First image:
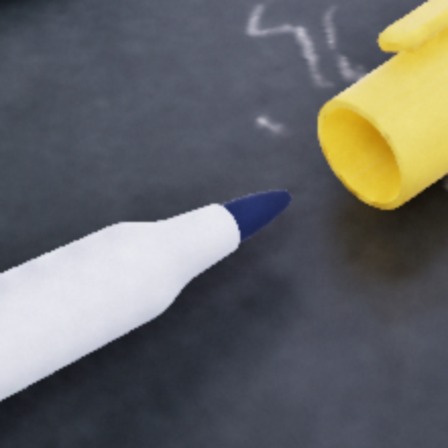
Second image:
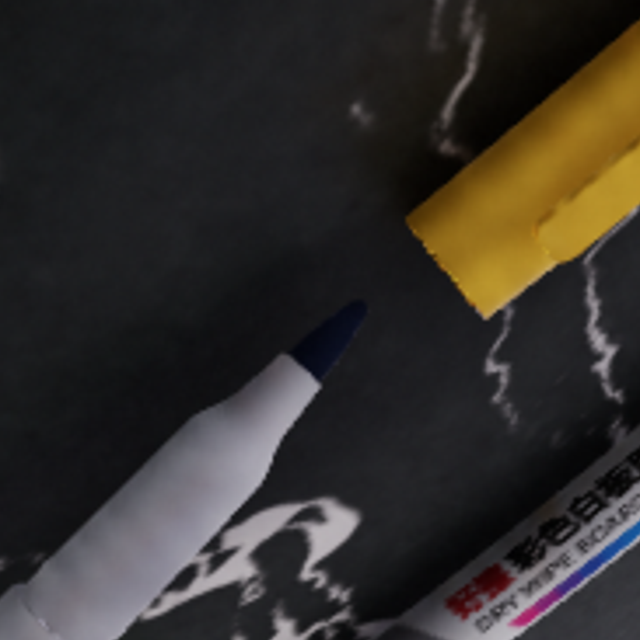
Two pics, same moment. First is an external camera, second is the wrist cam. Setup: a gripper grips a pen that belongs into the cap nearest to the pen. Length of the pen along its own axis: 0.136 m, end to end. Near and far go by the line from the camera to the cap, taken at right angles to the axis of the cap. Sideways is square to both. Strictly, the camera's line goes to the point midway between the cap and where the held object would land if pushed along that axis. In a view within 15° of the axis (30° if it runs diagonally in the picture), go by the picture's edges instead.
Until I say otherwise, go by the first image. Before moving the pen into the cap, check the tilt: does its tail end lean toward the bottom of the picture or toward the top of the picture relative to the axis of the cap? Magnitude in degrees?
7 degrees up
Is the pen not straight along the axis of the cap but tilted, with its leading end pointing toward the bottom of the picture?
yes
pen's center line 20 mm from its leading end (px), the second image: [199, 479]
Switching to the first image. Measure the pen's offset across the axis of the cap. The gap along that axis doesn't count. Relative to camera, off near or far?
Far
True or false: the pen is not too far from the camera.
False
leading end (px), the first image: [289, 195]
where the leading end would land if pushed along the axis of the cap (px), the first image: [345, 156]
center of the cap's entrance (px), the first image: [360, 156]
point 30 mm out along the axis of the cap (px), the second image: [161, 488]
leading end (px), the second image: [364, 301]
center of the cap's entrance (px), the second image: [444, 269]
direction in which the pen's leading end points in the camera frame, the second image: [0.68, -0.72, 0.11]
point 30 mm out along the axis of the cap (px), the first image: [84, 346]
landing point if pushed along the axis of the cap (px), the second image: [429, 250]
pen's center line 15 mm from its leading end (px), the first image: [153, 261]
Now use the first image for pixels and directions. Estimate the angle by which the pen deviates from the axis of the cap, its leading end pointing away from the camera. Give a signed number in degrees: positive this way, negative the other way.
9
